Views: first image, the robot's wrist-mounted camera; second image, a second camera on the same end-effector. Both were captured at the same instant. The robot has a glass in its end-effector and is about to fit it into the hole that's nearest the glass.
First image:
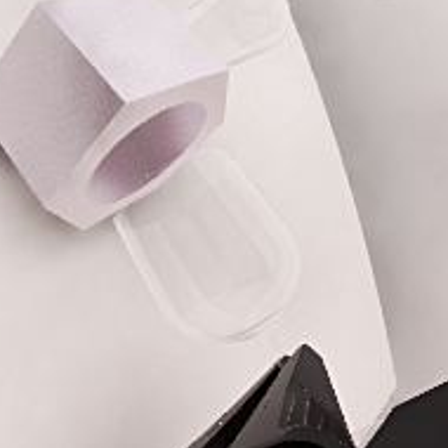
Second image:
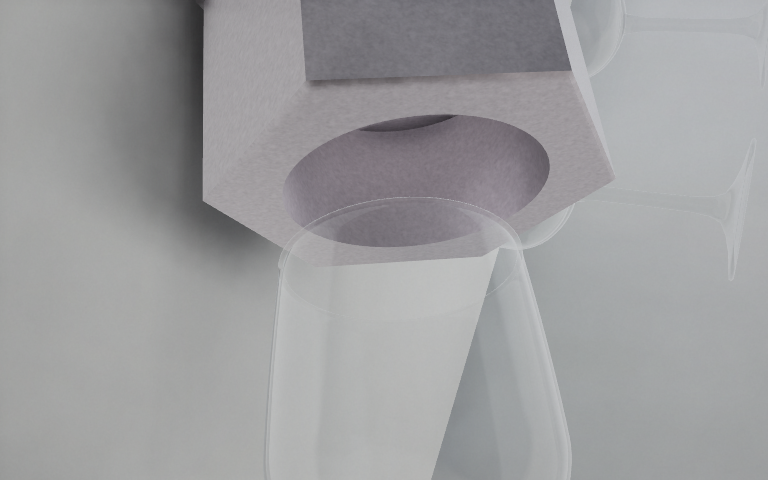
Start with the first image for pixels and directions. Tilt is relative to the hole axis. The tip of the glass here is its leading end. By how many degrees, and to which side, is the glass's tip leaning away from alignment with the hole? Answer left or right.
6.0 degrees, right
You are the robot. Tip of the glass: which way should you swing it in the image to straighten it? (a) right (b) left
b
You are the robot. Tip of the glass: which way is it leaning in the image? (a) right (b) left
a
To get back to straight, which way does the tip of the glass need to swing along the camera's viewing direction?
Toward the camera
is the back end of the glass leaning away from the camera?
no
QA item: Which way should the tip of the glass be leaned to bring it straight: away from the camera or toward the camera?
The tip should be leaned 5.7° toward the camera.
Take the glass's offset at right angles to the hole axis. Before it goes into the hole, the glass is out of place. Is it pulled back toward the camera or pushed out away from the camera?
Pushed out
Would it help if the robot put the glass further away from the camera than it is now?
No
